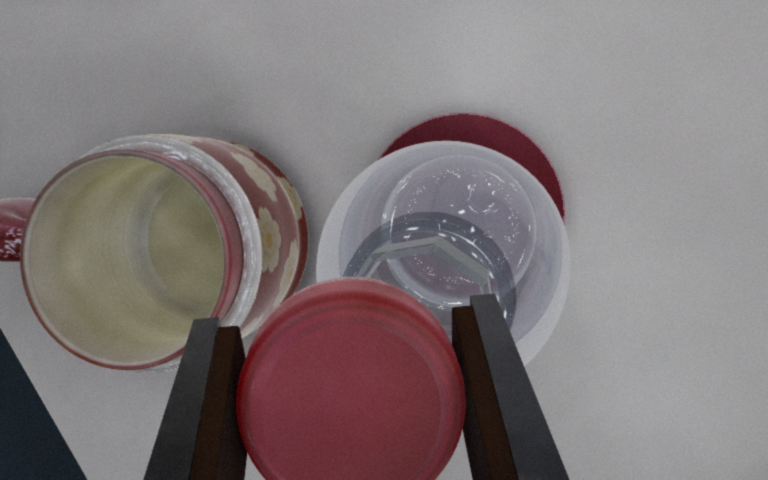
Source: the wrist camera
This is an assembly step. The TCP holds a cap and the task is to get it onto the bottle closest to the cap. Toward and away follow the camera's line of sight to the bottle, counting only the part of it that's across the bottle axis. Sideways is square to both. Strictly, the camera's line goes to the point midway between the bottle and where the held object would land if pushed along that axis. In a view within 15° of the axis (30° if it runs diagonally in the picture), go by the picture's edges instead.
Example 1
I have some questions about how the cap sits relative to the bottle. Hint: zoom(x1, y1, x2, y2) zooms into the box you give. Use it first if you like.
zoom(140, 60, 560, 480)
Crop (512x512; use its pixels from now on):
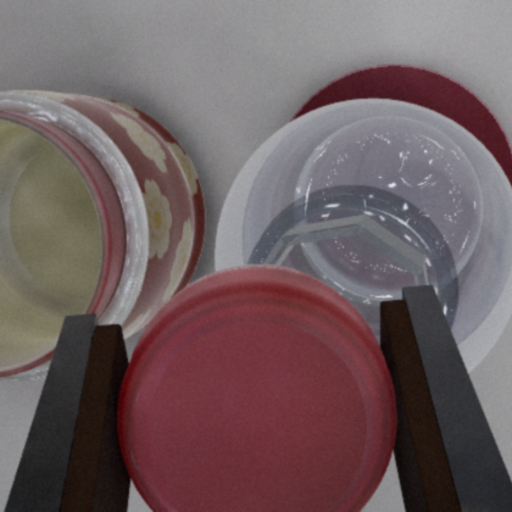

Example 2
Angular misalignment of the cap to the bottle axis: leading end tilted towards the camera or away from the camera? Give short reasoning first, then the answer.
Leading end at (258, 385)
10 mm back along its center line: (257, 408)
If it were straight, that would be at (243, 408)
The difference has a component of 7.1 px towards the camera
At about 8.12 px/mm, that's 7.1 / 8.12 = 0.9 mm
Its back end leans asin(0.9 / 10) = 5° that way, so its leading end points away from the camera
Answer: Away

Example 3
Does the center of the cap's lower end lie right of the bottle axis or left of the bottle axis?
Left

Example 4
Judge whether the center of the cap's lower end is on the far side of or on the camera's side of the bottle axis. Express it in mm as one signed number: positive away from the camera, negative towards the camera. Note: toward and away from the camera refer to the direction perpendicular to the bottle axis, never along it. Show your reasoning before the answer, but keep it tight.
Leading end at (258, 385), bottle at (336, 322)
Gap along the axis ≈ 6.1 mm
Pushed straight on, it lands at (266, 373)
Its miss has a component of 79.4 px away from the camera
Scale that way ≈ 7.24 px/mm
Offset = 79.4 / 7.24 = 11.0 mm
Answer: +11.0

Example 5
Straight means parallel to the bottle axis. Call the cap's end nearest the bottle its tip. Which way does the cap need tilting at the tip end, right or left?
Right
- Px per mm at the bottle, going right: 7.5
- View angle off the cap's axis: 15°
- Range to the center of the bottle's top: 12.6 cm
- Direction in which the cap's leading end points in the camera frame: [-0.04, -0.09, 1.00]
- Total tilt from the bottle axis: 10°
